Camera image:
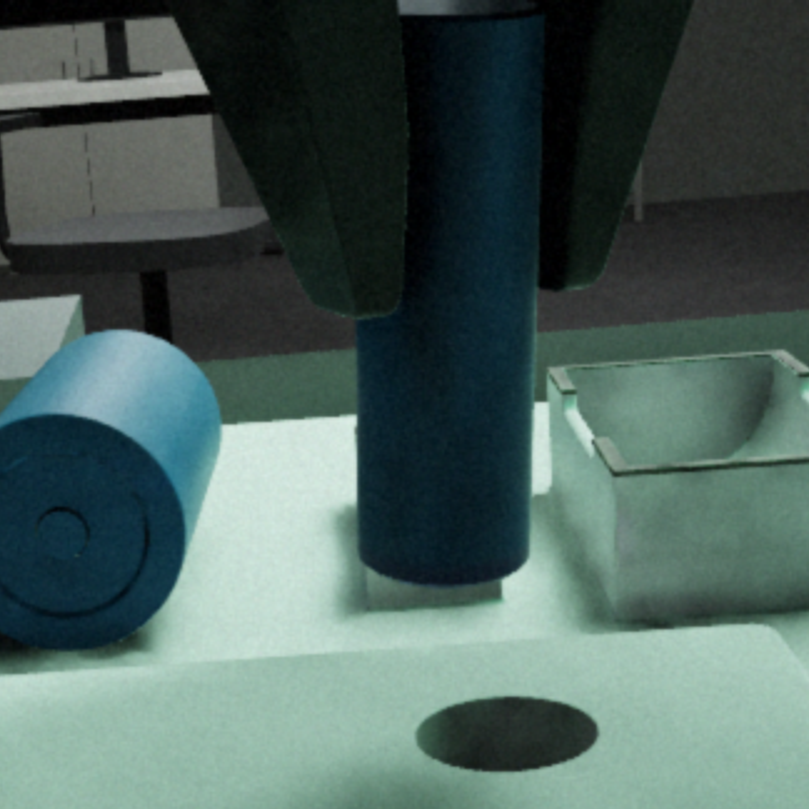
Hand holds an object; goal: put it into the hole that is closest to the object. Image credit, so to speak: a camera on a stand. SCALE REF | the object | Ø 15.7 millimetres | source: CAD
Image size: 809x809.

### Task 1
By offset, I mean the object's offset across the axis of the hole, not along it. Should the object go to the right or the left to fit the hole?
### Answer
It should go to the right.
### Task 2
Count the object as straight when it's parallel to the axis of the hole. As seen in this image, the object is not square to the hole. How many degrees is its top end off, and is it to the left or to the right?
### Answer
4 degrees, to the right
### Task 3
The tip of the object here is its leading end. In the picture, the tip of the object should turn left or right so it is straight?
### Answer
right
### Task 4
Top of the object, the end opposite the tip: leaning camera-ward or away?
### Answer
Camera-ward
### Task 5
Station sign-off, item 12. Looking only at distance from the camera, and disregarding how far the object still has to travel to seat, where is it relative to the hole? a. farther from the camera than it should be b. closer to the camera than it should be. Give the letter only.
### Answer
a
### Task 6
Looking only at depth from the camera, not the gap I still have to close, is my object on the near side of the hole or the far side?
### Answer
It's on the far side.
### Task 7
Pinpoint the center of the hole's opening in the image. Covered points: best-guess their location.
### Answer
(506, 731)
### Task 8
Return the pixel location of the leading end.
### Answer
(443, 555)
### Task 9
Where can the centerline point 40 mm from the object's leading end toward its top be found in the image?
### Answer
(447, 116)
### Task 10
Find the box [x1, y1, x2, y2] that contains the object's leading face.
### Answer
[357, 522, 529, 591]
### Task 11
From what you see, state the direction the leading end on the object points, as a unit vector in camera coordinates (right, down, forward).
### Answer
[0.02, 0.94, 0.34]
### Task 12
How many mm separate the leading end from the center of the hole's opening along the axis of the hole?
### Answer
17.1 mm
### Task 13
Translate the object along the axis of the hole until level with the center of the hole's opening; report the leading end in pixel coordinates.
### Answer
(453, 728)
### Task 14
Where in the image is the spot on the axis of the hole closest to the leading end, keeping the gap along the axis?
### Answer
(497, 556)
